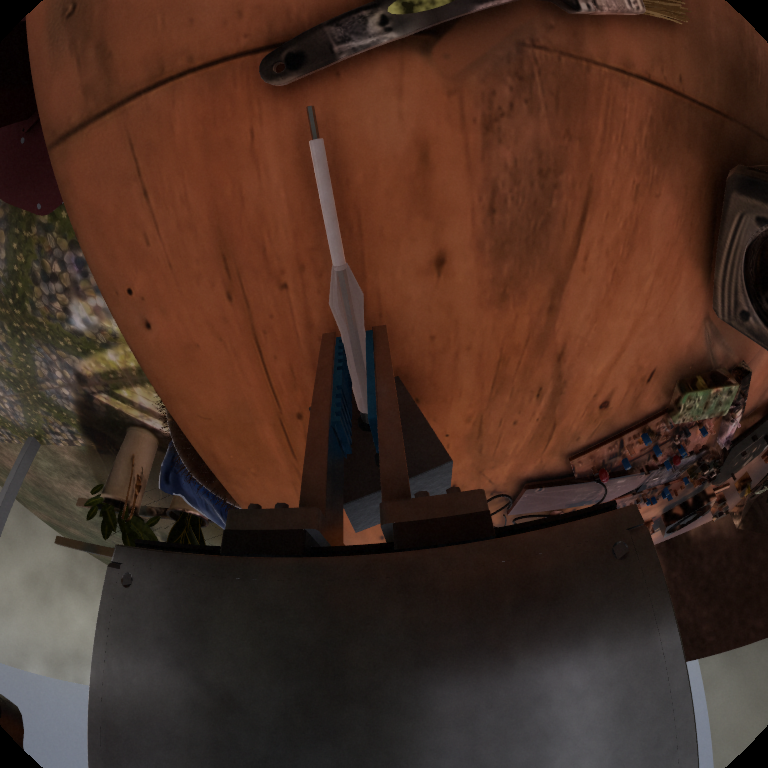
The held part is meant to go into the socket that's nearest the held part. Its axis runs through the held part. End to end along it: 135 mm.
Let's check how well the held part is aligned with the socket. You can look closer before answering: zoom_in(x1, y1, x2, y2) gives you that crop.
zoom_in(310, 340, 410, 440)
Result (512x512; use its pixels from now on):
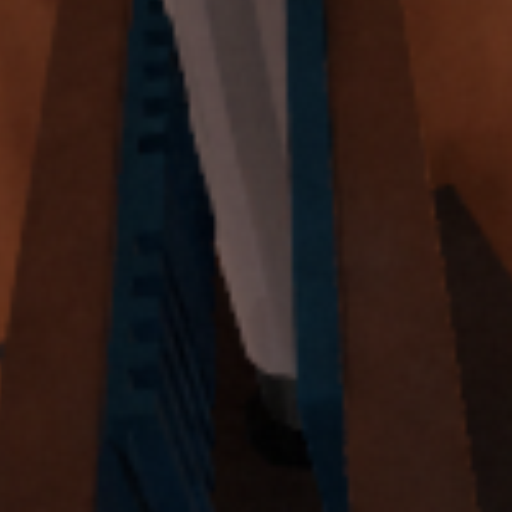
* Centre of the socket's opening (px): (308, 415)
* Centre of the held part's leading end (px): (311, 398)
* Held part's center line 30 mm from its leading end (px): (257, 141)
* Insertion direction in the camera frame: [0.11, 0.71, 0.70]
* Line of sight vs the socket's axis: 40 degrees
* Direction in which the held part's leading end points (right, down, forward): [0.13, 0.78, 0.62]
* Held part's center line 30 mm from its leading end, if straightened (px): (263, 165)
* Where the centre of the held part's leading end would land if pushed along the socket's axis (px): (315, 417)
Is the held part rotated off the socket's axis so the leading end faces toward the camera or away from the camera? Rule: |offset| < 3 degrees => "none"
Toward
